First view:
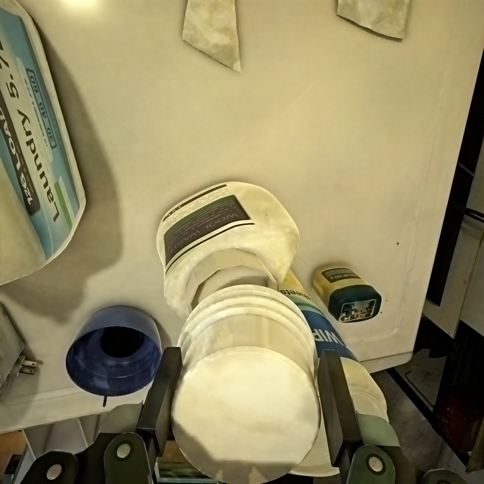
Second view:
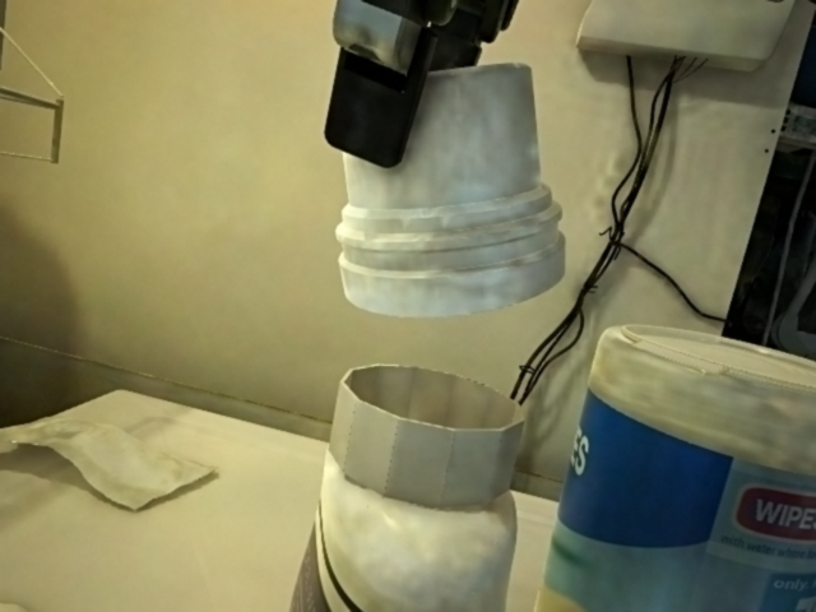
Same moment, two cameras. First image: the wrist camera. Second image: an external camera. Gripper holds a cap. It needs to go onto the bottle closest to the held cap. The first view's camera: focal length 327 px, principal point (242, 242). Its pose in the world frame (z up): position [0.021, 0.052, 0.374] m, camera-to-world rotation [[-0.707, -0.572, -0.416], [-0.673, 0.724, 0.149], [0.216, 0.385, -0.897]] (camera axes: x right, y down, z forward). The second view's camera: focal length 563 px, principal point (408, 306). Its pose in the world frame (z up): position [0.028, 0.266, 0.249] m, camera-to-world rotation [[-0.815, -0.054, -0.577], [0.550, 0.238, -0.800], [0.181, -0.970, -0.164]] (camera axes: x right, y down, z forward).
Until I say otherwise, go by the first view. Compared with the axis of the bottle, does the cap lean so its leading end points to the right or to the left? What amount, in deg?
8° right
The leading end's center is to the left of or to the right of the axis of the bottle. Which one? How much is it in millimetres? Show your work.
Leading end at (245, 345), bottle at (236, 305)
Gap along the axis ≈ 40.4 mm
Pushed straight on, it lands at (232, 305)
Its miss has a component of 3.5 px to the left
Scale that way ≈ 1.46 px/mm
Offset = 3.5 / 1.46 = 2.4 mm
Answer: 2.4 mm left
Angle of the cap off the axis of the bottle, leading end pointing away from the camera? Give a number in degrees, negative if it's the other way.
+18
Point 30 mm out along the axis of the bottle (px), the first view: (245, 333)
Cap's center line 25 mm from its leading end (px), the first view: (245, 367)
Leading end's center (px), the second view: (452, 280)
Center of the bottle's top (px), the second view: (432, 392)
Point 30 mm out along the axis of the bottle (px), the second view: (448, 309)
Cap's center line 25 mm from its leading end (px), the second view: (444, 205)
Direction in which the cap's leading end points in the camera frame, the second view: [0.12, 0.94, 0.32]
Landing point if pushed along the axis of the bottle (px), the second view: (429, 394)
